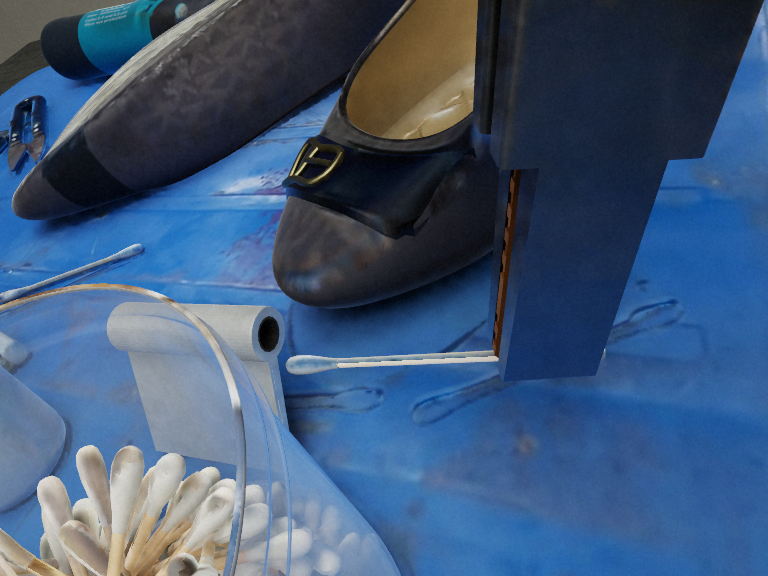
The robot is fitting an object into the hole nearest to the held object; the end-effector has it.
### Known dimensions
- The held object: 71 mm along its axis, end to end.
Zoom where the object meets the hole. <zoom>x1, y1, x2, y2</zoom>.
<zoom>210, 210, 410, 410</zoom>
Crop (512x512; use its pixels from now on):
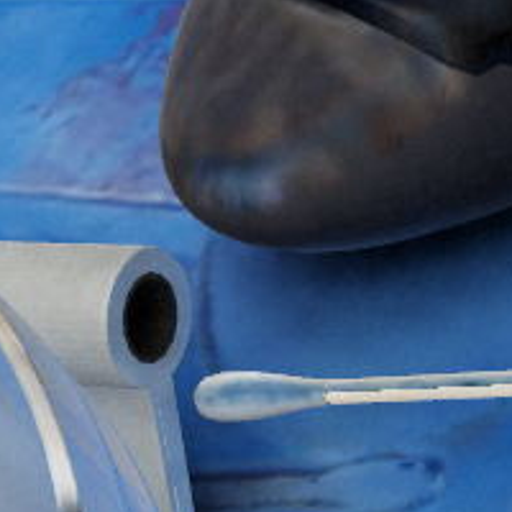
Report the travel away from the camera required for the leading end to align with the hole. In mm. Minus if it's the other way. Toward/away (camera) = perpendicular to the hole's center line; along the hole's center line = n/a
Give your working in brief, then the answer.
Leading end at (199, 398), hole at (151, 317)
Gap along the axis ≈ 2.6 mm
Pushed straight in, it lands at (177, 396)
Its miss has a component of 33.2 px further from the camera
Scale that way ≈ 6.36 px/mm
Offset = 33.2 / 6.36 = 5.2 mm
=> -5.2
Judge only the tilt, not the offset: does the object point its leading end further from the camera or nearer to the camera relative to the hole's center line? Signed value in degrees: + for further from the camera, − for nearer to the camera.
7
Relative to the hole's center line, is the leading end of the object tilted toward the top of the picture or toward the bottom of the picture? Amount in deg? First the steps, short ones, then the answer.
Leading end at (199, 398)
30 mm back along its center line: (478, 384)
If it were straight, that would be at (498, 422)
The difference has a component of 37.3 px toward the top of the picture
At about 12.13 px/mm, that's 37.3 / 12.13 = 3.1 mm
Its back end leans asin(3.1 / 30) = 6° that way, so its leading end points toward the bottom of the picture
=> Down, 6 degrees
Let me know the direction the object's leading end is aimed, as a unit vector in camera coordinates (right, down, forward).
[-0.85, 0.11, 0.51]
